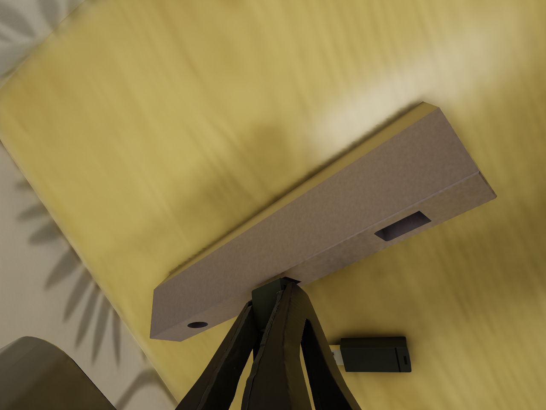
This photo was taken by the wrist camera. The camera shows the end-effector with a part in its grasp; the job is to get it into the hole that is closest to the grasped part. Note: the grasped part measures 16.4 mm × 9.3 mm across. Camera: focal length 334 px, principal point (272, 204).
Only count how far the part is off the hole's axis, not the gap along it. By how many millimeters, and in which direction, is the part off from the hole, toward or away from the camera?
9.8 mm toward the camera

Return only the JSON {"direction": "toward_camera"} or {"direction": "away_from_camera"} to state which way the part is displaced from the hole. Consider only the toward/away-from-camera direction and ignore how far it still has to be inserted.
{"direction": "toward_camera"}

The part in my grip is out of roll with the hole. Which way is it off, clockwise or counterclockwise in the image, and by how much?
Clockwise, by 5°.

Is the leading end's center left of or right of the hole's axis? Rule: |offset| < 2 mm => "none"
left

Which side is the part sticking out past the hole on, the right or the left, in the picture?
left
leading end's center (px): (271, 286)
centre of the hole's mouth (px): (278, 286)
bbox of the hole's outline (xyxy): [256, 276, 301, 294]
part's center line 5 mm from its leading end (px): (272, 297)
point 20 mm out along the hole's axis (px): (285, 330)
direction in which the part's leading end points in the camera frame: [-0.15, -0.81, 0.56]

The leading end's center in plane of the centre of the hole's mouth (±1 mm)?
no
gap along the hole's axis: 3.3 mm
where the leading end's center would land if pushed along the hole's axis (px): (270, 278)
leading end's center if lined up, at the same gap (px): (279, 293)
